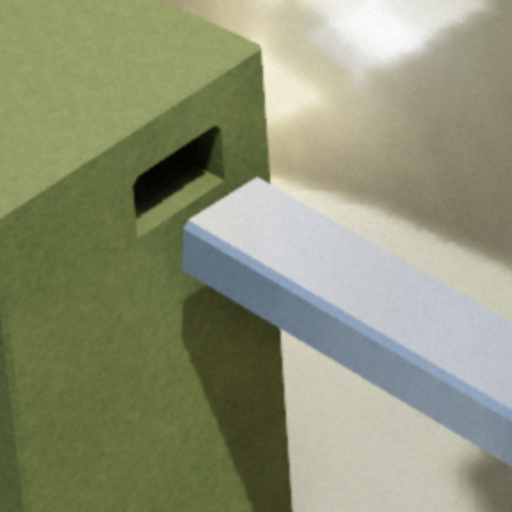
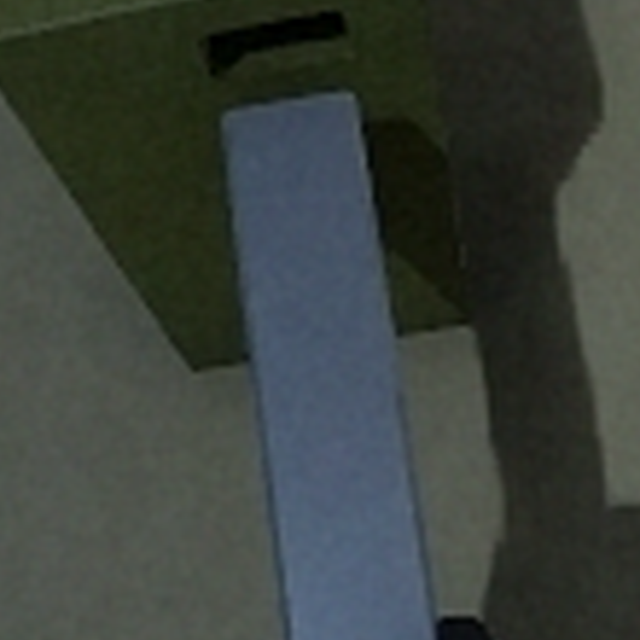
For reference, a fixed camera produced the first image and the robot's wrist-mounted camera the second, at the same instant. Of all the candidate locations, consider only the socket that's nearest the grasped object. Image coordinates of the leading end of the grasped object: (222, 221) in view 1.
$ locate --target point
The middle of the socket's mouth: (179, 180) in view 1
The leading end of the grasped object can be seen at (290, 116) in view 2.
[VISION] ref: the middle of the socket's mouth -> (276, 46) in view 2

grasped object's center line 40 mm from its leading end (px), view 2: (355, 577)
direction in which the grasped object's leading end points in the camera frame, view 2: [-0.12, -0.91, 0.39]
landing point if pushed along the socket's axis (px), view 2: (284, 64)
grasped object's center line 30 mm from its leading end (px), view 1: (449, 354)
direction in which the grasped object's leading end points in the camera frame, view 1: [-0.71, -0.44, 0.55]

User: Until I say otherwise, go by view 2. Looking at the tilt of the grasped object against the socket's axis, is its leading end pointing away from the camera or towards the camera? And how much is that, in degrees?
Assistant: towards, 5°

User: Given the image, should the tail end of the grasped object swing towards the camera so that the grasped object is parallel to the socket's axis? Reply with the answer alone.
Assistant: yes
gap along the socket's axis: 5.6 mm
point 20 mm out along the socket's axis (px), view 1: (325, 252)
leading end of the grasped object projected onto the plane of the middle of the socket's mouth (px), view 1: (182, 201)
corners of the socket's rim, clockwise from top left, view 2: (194, 37), (342, 8), (354, 56), (213, 83)

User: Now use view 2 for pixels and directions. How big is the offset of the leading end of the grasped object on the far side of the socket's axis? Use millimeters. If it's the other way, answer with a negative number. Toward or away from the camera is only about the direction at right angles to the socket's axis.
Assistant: 2.8

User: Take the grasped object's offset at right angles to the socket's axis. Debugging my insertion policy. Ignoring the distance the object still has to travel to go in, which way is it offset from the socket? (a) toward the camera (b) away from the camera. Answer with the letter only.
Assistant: b

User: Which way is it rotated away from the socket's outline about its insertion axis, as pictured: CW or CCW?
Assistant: CW

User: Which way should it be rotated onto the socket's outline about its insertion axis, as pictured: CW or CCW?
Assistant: CCW
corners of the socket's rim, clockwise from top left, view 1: (132, 179), (220, 121), (224, 180), (137, 238)
